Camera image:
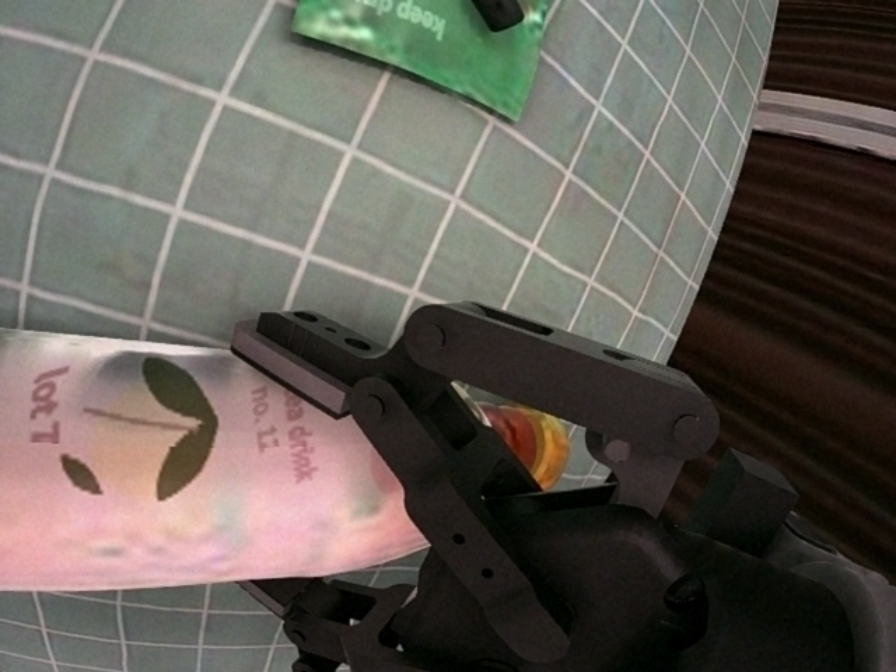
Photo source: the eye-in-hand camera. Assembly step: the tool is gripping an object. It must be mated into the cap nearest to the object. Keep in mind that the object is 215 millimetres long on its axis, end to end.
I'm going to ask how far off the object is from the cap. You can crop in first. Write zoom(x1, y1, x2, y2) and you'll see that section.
zoom(190, 222, 640, 672)
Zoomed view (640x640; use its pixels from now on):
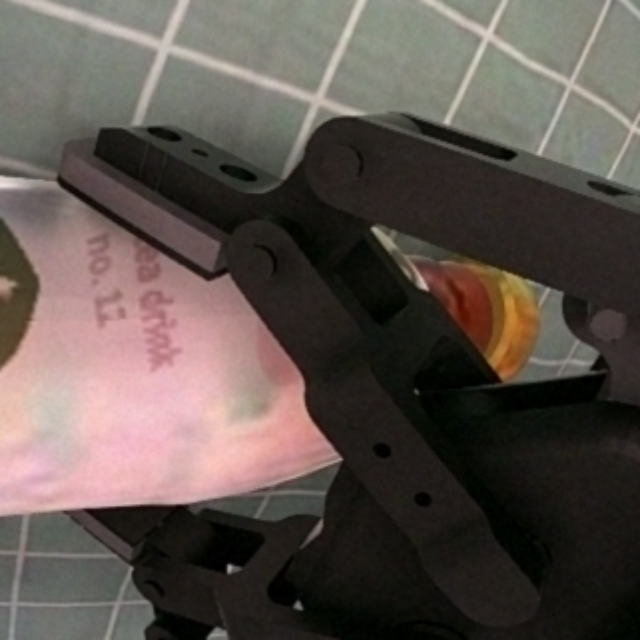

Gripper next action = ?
Tilt the object's back end 12° toward the top of the picture and 5° away from the viewer, pivoting on its leading end. Then push it straight in.
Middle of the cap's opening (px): (458, 320)
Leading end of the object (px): (446, 318)
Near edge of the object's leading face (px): (494, 326)
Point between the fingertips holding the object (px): (63, 313)
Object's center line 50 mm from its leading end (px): (319, 333)
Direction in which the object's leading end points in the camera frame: [0.71, 0.10, 0.69]
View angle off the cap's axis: 41°
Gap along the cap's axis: 0.006 m
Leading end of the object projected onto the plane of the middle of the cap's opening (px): (459, 320)
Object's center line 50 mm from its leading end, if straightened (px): (315, 288)
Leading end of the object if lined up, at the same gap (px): (446, 317)
